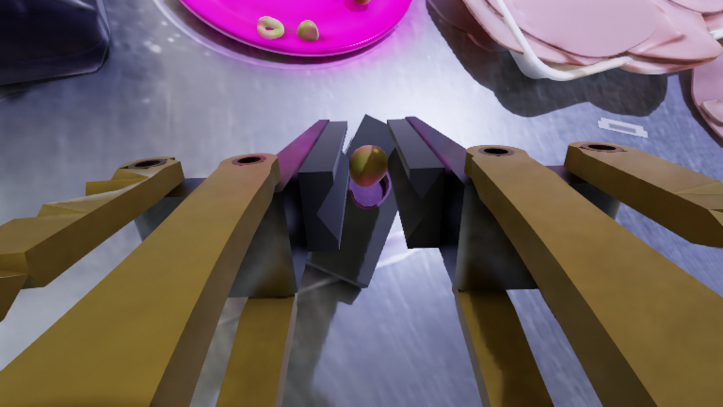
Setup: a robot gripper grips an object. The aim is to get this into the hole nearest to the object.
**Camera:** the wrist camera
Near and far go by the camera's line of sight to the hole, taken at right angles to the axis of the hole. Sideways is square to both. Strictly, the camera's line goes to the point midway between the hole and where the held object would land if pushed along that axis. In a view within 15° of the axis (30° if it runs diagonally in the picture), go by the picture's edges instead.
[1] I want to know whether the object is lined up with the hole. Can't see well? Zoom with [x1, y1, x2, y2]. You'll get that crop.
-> [310, 140, 420, 250]
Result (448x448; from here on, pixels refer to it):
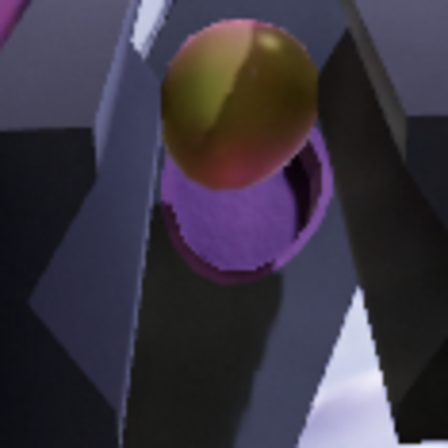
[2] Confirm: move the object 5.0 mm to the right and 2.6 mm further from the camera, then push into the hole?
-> No. Swing the object's upper end 4 deg to the right and 8 deg nearer to the camera, pivoting on its lower end. Then make that move, and push it straight in.
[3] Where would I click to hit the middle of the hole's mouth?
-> (247, 190)
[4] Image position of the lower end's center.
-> (235, 119)
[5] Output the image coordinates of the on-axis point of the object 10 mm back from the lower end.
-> (252, 66)
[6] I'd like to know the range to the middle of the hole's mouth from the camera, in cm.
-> 15.6 cm
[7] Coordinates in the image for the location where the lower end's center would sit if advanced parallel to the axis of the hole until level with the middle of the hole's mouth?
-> (203, 188)
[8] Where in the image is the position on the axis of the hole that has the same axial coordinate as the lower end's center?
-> (286, 121)
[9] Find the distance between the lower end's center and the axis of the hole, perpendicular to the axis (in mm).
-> 5.7 mm
